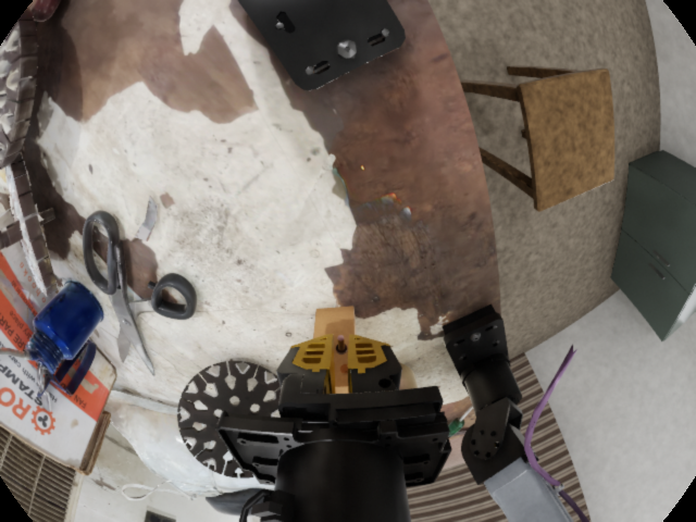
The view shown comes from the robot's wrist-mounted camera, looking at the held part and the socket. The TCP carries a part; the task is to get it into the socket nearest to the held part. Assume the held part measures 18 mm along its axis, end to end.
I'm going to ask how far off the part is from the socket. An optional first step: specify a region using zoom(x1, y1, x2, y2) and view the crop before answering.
zoom(280, 300, 390, 410)
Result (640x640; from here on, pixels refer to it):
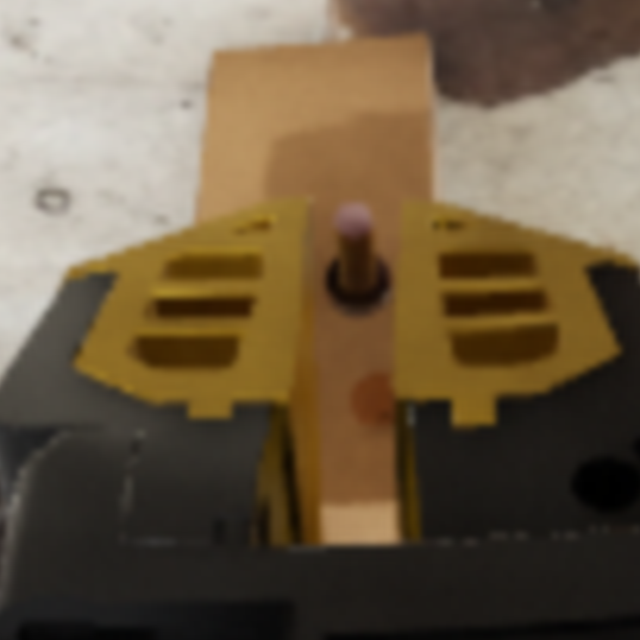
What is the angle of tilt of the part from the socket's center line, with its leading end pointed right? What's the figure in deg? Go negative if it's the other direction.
-2
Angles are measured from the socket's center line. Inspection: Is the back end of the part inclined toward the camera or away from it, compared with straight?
The back end is inclined 11° toward the camera.
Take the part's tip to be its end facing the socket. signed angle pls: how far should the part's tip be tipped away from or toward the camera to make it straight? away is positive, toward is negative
-11°
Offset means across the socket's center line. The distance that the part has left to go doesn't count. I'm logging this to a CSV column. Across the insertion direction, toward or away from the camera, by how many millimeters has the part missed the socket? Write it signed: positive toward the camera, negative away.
3
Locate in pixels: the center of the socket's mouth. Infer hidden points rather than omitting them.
[381, 399]
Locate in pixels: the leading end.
[358, 288]
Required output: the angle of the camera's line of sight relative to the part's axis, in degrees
26 deg
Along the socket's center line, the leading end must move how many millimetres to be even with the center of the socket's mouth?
31 mm
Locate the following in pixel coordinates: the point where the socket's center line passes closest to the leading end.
[356, 272]
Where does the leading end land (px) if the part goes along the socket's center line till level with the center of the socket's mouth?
[384, 414]
